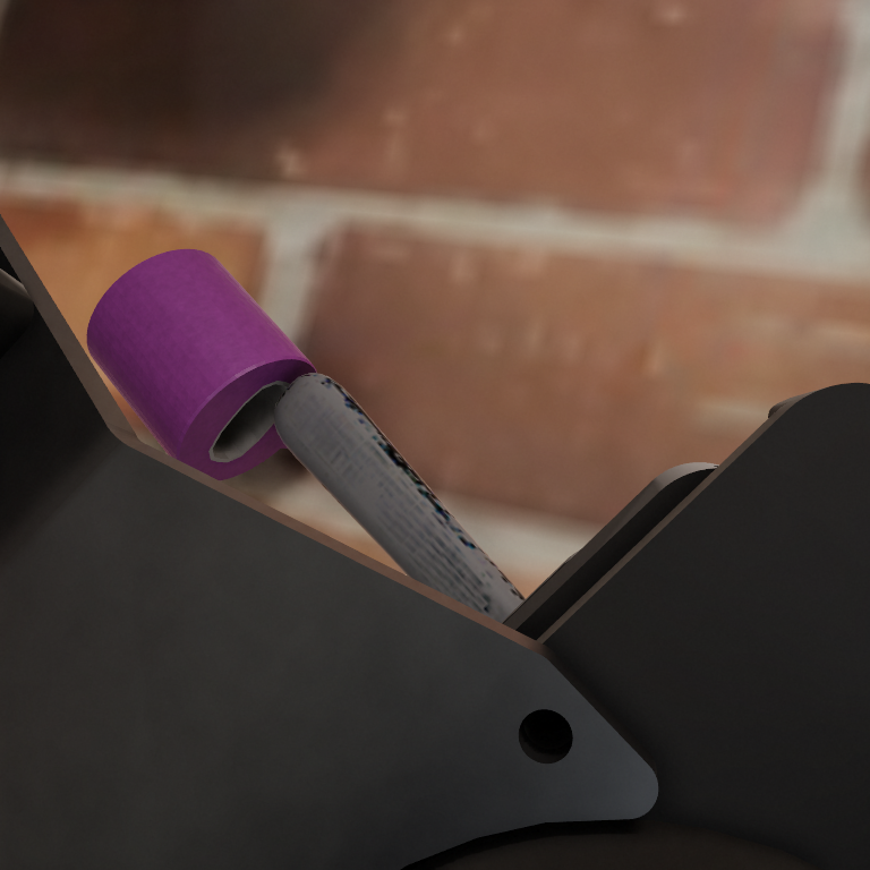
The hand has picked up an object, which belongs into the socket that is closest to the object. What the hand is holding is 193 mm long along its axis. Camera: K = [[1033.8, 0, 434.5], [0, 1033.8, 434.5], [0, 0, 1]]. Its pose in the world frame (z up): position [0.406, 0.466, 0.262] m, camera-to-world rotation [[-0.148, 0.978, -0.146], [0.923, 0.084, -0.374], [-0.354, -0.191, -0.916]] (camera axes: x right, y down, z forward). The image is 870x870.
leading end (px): (291, 391)
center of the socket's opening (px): (251, 422)
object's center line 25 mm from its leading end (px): (373, 482)
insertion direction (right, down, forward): [-0.63, -0.67, 0.38]
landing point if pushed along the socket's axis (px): (286, 384)
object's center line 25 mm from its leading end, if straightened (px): (372, 483)
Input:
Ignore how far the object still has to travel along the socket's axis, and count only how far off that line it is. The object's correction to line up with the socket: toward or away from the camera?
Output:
Away
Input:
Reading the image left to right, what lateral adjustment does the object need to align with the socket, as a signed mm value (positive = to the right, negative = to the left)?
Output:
-9.5 mm
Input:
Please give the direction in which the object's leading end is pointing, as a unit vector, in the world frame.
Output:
[-0.61, -0.79, -0.01]
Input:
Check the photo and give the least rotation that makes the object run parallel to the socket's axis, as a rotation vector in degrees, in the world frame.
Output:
[0, 0, 0]
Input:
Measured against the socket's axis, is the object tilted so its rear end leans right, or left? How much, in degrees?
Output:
0°
